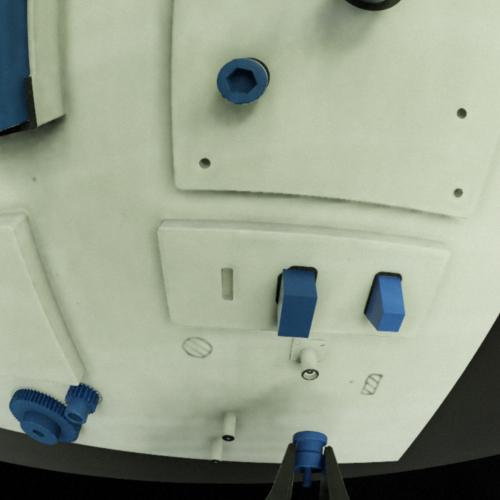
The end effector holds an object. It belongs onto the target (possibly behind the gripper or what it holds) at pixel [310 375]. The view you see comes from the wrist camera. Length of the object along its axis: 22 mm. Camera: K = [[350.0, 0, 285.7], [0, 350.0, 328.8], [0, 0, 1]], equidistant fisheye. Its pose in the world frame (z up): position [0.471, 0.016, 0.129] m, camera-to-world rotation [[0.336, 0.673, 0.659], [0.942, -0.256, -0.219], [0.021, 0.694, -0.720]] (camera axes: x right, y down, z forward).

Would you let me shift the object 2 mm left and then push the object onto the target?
Not yet. That move goes the wrong way. Tilt the object's rear end 7° right and 10° closer to the camera, pivoting on its leading end. Move the object 2 mm right. Then push it straight on.

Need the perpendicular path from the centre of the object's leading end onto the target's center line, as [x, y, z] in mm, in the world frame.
[1.0, 1.9, 0.0]

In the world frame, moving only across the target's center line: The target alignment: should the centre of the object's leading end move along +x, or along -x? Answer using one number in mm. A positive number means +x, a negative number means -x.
1

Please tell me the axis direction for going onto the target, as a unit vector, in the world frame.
[0.00, 0.00, -1.00]
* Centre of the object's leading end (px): (310, 436)
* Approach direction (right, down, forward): [-0.02, -0.69, 0.72]
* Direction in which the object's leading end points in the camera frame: [0.09, -0.81, 0.58]

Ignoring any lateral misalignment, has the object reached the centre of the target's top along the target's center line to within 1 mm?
No
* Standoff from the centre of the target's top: 34 mm
